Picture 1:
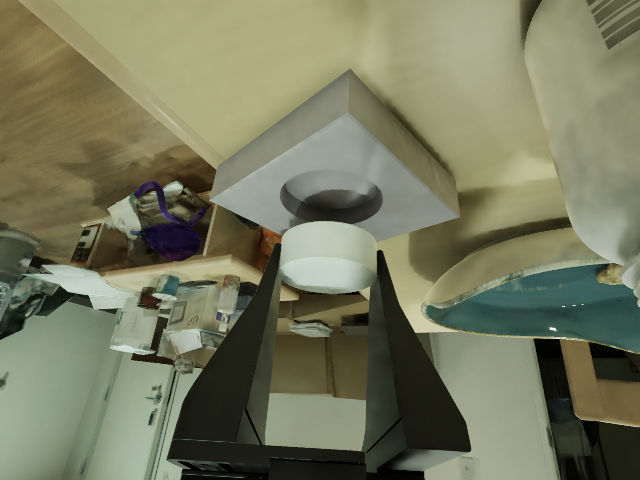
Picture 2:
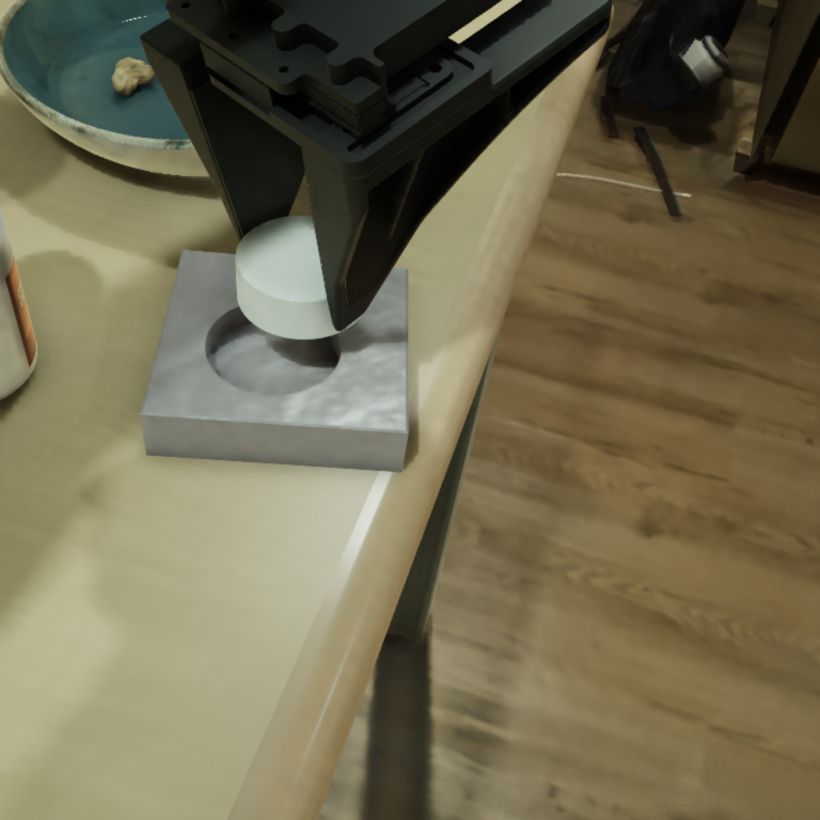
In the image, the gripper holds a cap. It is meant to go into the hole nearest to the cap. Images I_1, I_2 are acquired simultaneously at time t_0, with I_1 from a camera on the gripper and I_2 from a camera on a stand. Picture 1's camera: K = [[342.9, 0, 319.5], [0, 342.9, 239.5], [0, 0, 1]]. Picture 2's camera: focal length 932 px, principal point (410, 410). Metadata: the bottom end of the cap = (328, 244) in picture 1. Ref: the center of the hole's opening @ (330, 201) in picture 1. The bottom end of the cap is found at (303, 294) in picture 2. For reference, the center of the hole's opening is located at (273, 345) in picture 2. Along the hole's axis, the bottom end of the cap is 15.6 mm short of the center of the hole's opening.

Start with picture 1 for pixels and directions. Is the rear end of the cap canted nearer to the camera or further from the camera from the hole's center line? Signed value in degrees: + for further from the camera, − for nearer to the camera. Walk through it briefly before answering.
If it were straight, the cap would be seen about 65° from end-on
It's seen about 64° from end-on
Its rear end leans 65 - 64 = 1° nearer to the camera, so its leading end points further from the camera
So: -1

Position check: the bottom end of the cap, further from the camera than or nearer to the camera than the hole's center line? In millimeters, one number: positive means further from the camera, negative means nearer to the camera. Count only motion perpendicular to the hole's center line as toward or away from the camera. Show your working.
Picture 1: leading end at (328, 244), hole at (330, 201)
Picture 2: leading end at (303, 294), hole at (273, 345)
Let g be the gap along the axis, d the offset away from picture 1's camera, and s the offset to the right in picture 1
s ≈ 0.3 mm
In picture 1 it looks 20.3 mm out along the axis: 0.85 g + 0.53 d = 20.3
In picture 2 it looks 9.9 mm across the axis (right is positive): 0.76 d - 0.65 s = 9.9
Solving: g = 15.6 mm, d = 13.3 mm
So: 13.3
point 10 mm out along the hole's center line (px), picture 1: (329, 220)
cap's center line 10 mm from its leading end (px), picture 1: (327, 264)
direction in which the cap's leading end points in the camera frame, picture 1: [0.06, -0.89, 0.45]
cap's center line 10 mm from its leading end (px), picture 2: (303, 272)
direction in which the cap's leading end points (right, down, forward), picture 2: [-0.09, 0.66, 0.74]
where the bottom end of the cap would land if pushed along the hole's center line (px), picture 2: (302, 328)
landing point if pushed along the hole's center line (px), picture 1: (330, 215)
